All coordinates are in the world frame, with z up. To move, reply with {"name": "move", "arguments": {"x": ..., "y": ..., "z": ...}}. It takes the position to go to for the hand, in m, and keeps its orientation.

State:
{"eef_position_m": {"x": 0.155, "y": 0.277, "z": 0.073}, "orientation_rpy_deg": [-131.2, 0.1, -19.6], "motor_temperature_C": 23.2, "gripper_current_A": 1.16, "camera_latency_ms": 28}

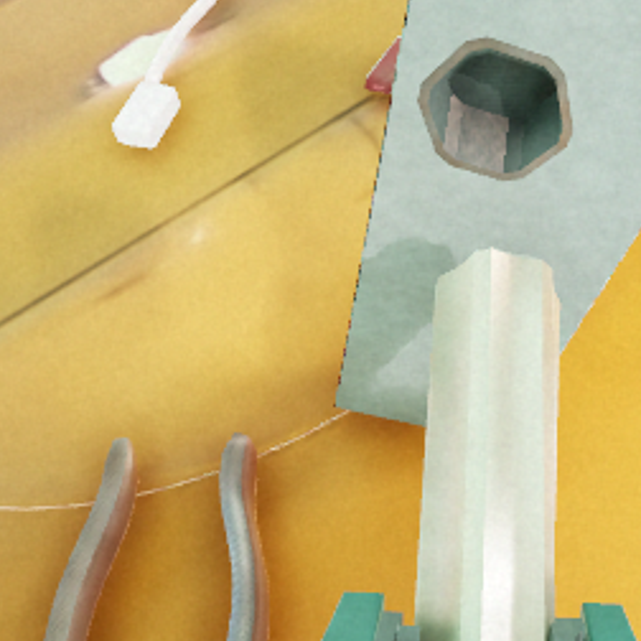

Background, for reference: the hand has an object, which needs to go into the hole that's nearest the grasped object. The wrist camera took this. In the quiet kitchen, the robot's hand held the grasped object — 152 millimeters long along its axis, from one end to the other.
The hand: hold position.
{"name": "move", "arguments": {"x": 0.155, "y": 0.277, "z": 0.073}}
